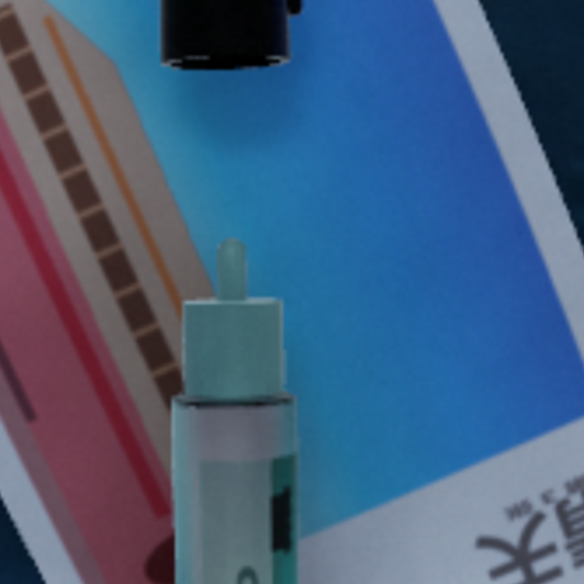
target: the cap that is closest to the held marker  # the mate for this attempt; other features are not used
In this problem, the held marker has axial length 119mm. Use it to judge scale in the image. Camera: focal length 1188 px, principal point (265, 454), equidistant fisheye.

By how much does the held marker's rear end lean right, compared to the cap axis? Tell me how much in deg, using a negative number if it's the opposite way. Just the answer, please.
-1

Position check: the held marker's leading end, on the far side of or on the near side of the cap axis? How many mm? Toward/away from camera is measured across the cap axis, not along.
Unclear from this view: probably between 13.0 mm to the near side and 4.0 mm to the far side. A closer look or another angle would help.

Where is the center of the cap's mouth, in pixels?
(225, 63)

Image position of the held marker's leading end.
(231, 237)

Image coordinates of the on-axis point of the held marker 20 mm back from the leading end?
(234, 397)

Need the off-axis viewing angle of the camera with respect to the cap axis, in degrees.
83°

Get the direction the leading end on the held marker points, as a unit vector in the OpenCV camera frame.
[-0.01, -0.98, -0.18]

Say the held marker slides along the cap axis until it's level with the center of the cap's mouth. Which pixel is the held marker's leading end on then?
(226, 61)

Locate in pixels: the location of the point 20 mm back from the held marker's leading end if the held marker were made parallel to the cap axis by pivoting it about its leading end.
(237, 396)
